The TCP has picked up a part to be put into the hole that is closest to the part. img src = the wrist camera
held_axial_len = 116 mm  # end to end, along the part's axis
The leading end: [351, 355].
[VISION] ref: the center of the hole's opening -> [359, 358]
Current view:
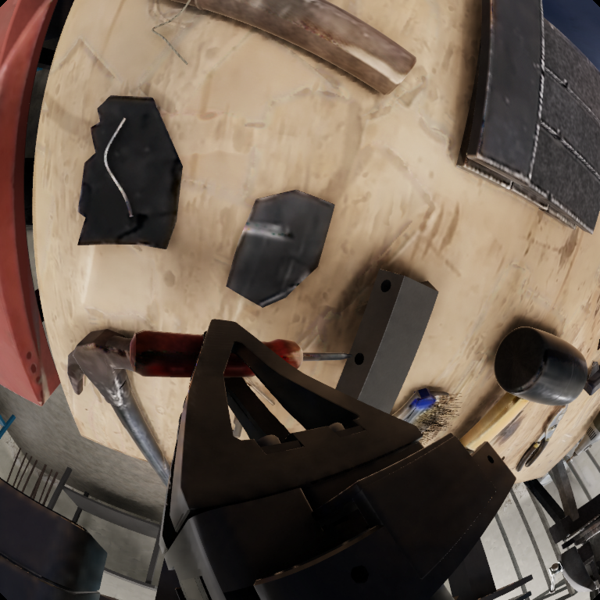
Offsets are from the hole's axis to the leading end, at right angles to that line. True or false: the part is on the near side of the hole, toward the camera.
False

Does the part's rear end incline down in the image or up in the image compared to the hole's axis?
down

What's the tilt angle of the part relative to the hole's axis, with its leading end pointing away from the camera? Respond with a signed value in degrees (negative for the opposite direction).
2

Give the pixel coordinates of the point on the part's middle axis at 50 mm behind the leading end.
[279, 356]

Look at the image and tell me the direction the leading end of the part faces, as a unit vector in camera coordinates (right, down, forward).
[0.79, 0.11, 0.60]

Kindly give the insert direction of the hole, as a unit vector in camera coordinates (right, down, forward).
[0.81, 0.19, 0.56]

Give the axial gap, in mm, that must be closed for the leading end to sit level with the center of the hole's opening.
2.8 mm

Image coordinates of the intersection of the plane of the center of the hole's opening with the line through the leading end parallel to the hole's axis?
[354, 356]

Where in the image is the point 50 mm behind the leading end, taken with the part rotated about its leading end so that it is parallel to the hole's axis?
[277, 347]
